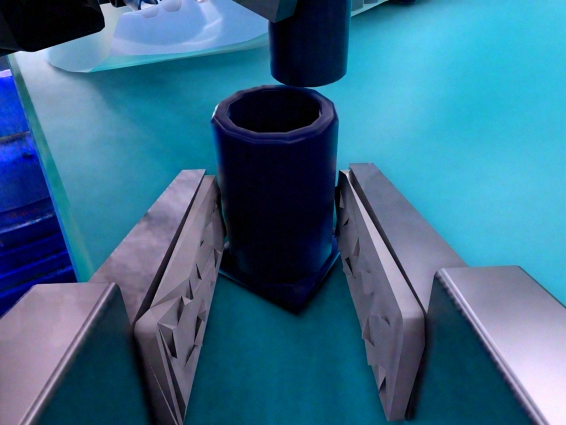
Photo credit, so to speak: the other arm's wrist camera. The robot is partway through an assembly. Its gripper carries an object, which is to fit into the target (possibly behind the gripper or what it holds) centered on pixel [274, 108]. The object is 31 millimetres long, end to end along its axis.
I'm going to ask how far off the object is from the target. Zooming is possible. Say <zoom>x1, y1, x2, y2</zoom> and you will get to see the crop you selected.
<zoom>180, 0, 410, 230</zoom>
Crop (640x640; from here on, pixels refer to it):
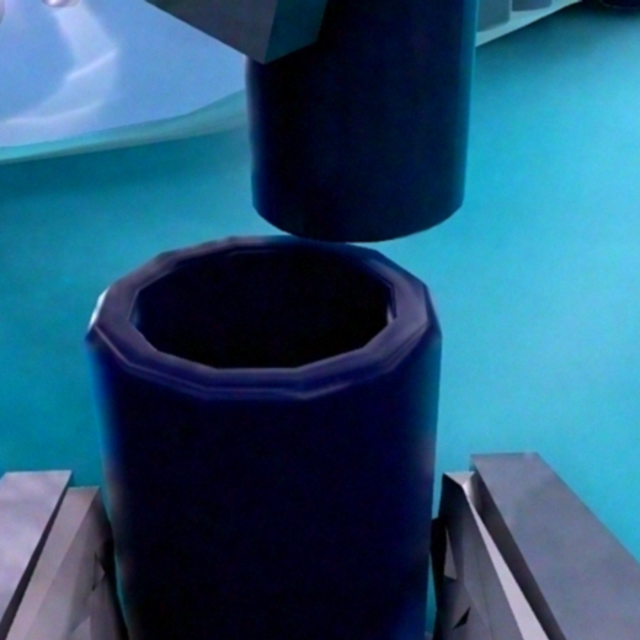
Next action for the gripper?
Move the object 5.4 mm to the left and 10.2 mm toward the viewer. Then push it straight in.
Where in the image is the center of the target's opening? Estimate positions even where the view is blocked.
[263, 301]
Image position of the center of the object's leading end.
[357, 204]
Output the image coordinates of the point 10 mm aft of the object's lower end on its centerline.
[358, 17]
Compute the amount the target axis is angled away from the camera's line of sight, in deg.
63.7 deg
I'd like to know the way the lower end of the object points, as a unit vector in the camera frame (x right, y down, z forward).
[0.04, 0.76, 0.65]
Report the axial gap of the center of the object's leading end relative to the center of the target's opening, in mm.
1.1 mm
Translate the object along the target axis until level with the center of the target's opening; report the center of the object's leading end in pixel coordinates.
[357, 222]
